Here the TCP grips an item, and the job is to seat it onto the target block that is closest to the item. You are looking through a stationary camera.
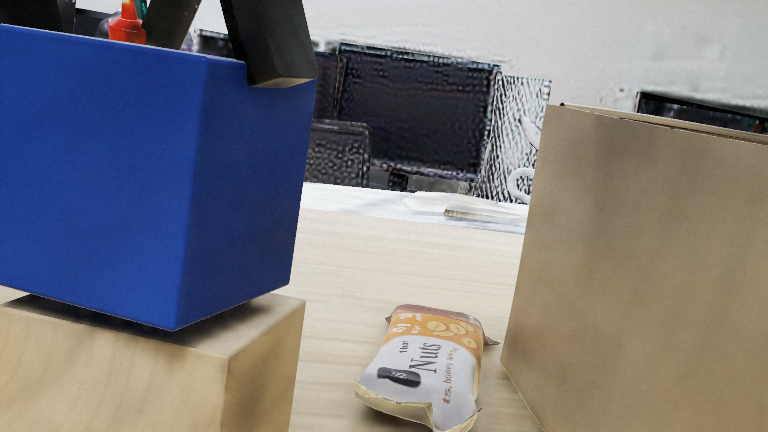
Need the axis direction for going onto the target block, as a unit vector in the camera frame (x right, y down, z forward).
[-0.14, 0.98, 0.15]
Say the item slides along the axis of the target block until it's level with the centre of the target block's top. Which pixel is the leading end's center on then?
[135, 300]
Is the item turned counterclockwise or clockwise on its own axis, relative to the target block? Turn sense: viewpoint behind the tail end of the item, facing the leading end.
Clockwise
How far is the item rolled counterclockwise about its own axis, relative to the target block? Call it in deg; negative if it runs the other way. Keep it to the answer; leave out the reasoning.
-7
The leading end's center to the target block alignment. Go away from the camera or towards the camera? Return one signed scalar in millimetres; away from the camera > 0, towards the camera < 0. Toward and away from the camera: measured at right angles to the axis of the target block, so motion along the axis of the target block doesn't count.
+1.2
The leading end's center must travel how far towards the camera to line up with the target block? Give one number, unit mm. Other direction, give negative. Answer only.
-1.2
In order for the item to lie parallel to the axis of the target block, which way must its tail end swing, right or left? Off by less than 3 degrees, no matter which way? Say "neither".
neither
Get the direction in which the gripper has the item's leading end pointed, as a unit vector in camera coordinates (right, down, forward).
[-0.15, 0.98, 0.15]
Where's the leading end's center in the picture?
[137, 281]
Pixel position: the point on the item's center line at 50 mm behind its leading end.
[162, 53]
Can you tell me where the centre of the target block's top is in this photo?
[166, 301]
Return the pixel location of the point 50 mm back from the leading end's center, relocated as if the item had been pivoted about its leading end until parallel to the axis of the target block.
[161, 52]
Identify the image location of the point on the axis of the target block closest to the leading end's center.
[168, 282]
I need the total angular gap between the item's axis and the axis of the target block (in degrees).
0 degrees
